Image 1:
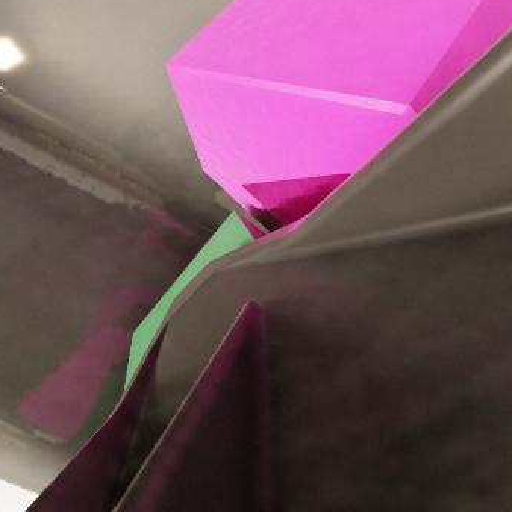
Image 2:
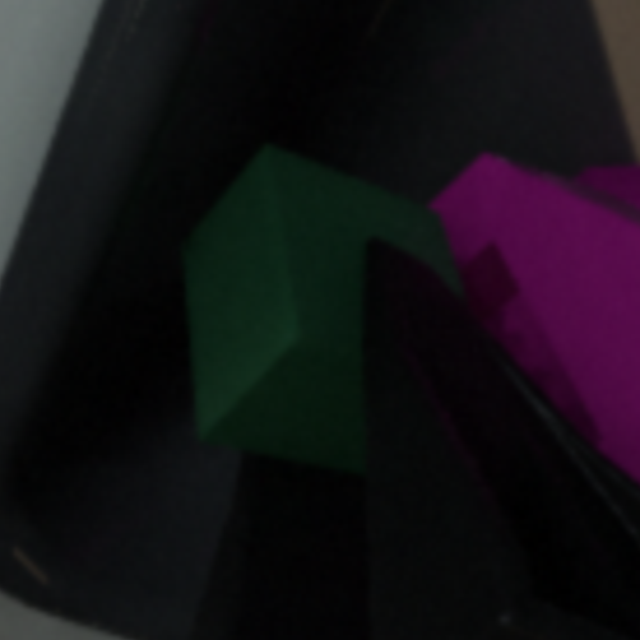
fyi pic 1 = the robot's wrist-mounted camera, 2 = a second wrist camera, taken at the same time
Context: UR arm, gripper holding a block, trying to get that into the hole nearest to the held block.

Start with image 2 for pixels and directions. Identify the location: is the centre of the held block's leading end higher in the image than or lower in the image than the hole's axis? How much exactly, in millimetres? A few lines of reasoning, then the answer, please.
Leading end at x=418, y=342, hole at x=489, y=380
Gap along the axis ≈ 6.8 mm
Pushed straight in, it lands at x=443, y=344
Its miss has a component of 32.5 px toward the top of the picture
Scale that way ≈ 5.97 px/mm
Offset = 32.5 / 5.97 = 5.4 mm
Answer: 5.4 mm higher
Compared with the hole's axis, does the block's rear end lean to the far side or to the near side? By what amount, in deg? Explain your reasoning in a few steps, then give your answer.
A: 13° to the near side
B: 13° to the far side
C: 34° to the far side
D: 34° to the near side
Leading end at x=418, y=342
30 mm back along its center line: x=267, y=296
If it were straight, that would be at x=288, y=329
The difference has a component of 29.3 px to the far side
At about 4.54 px/mm, that's 29.3 / 4.54 = 6.5 mm
Its rear end leans asin(6.5 / 30) = 13° that way, so its leading end points to the near side
Answer: B
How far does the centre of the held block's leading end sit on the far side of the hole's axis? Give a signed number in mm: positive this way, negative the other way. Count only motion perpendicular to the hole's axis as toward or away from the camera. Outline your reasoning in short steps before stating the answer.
Image 2: leading end at x=418, y=342, hole at x=489, y=380
Image 1: leading end at x=300, y=271, hole at x=333, y=232
Let g be the gap along the axis, d the offset away from image 2's camera, and s the offset downward in image 2
s ≈ -5.4 mm
In image 2 it looks 12.4 mm out along the axis: 0.6 g + 0.8 d + 0.02 s = 12.4
In image 1 it looks 10.0 mm out along the axis: 0.95 g + 0.27 d - 0.12 s = 10.0
Solving: g = 6.9 mm, d = 10.5 mm
Answer: 10.5
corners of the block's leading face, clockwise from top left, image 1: x=234, y=208, x=312, y=271, x=401, y=367, x=279, y=273
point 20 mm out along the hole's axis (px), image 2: x=411, y=376
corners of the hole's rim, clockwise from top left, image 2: x=392, y=330, x=493, y=239, x=604, y=440, x=485, y=529
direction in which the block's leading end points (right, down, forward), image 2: [0.76, 0.32, 0.57]
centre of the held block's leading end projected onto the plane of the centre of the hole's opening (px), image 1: x=319, y=244
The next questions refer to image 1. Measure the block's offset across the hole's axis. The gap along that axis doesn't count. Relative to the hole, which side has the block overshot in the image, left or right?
Left
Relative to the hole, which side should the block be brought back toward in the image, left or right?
Right
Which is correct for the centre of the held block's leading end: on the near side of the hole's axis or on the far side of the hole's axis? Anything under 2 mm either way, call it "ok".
far side
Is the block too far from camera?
Yes
